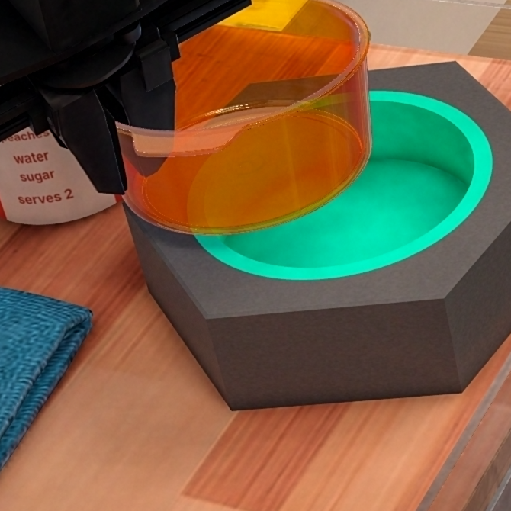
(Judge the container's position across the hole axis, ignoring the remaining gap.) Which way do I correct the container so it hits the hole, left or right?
right

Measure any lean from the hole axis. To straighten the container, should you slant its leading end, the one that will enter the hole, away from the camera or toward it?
away

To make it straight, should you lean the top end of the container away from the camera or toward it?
toward

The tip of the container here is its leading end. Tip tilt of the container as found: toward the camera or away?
As found, the tip is tilted 5.3° toward the camera.

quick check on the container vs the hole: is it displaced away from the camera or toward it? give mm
away from the camera, 10 mm

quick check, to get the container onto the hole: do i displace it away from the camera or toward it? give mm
toward the camera, 10 mm
